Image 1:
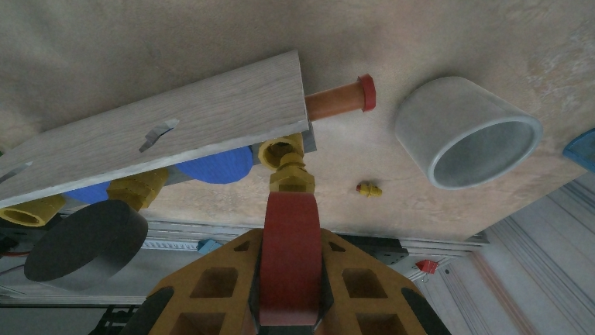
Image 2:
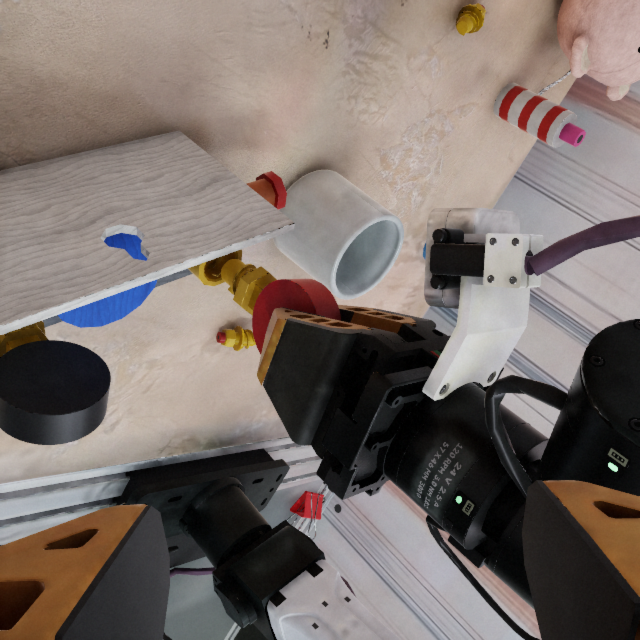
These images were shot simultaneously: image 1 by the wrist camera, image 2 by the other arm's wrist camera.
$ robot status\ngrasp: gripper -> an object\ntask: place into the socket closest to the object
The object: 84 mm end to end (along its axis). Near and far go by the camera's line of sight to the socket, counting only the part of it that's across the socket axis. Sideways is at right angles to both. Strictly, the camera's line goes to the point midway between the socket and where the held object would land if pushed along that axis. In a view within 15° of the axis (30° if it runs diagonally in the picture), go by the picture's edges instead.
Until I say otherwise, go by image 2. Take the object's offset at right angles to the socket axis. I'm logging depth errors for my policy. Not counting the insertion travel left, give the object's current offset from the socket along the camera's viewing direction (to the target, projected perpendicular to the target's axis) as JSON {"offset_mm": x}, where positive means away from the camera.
{"offset_mm": 8}

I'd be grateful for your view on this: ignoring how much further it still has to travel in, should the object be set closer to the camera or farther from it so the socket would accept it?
closer

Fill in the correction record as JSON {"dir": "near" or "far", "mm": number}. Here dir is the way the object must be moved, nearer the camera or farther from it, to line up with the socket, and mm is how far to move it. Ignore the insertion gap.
{"dir": "near", "mm": 8}

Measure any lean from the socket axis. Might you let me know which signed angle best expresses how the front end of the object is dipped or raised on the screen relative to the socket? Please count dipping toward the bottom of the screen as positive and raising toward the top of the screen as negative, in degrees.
+2°

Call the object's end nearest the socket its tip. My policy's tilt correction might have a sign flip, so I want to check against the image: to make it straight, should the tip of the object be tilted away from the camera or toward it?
The tip should be tilted toward the camera.
